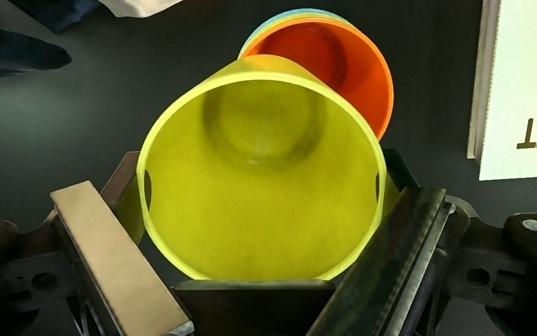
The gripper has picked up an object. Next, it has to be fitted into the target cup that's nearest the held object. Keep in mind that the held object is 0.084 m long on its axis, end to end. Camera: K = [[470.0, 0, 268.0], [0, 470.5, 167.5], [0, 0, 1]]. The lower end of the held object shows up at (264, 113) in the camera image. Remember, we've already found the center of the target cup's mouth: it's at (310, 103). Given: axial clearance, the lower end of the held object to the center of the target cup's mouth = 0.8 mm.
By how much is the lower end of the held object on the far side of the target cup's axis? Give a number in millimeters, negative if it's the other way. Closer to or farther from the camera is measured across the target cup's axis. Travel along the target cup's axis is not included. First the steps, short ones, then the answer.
Leading end at (264, 113), target cup at (310, 103)
Gap along the axis ≈ 0.8 mm
Pushed straight in, it lands at (264, 113)
Its miss has a component of 4.7 px to the far side
Scale that way ≈ 2.06 px/mm
Offset = 4.7 / 2.06 = 2.3 mm
So: 2.3
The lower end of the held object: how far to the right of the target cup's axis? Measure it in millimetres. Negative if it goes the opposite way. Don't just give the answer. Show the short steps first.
Leading end at (264, 113), target cup at (310, 103)
Gap along the axis ≈ 0.8 mm
Pushed straight in, it lands at (264, 113)
Its miss has a component of 46.6 px left
Scale that way ≈ 2.13 px/mm
Offset = 46.6 / 2.13 = 21.9 mm
So: -21.9
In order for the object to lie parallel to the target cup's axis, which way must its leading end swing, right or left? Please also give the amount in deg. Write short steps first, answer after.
Leading end at (264, 113)
50 mm back along its center line: (262, 154)
If it were straight, that would be at (261, 153)
The difference has a component of 0.9 px right
At about 2.68 px/mm, that's 0.9 / 2.68 = 0.3 mm
Its rear end leans asin(0.3 / 50) = 0° that way
So: 0°
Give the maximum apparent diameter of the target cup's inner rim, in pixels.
159 px
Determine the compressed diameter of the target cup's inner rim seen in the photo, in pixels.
151 px
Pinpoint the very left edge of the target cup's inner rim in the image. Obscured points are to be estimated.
(232, 111)
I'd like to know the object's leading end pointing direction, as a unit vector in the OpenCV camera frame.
[0.00, -0.41, 0.91]
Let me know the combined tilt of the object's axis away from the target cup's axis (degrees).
1°
